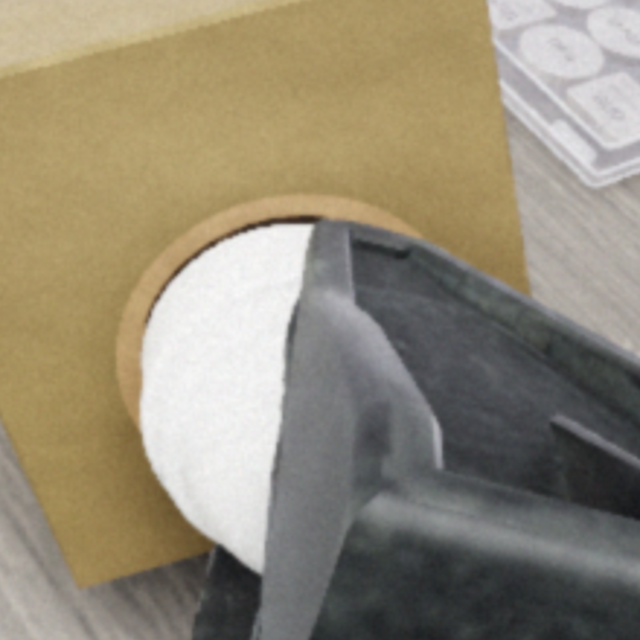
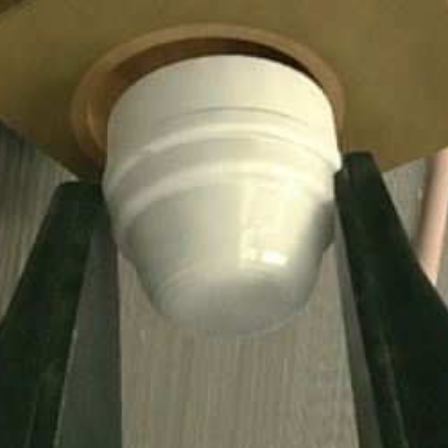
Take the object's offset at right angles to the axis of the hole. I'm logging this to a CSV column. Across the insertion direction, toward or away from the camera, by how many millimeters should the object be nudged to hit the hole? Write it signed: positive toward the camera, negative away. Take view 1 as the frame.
-2.6
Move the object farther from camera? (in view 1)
Yes
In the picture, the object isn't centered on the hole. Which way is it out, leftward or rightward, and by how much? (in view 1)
Leftward, 0.7 mm
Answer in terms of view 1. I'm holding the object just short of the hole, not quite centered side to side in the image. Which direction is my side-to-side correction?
Rightward.
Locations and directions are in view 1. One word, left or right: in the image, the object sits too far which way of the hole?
left
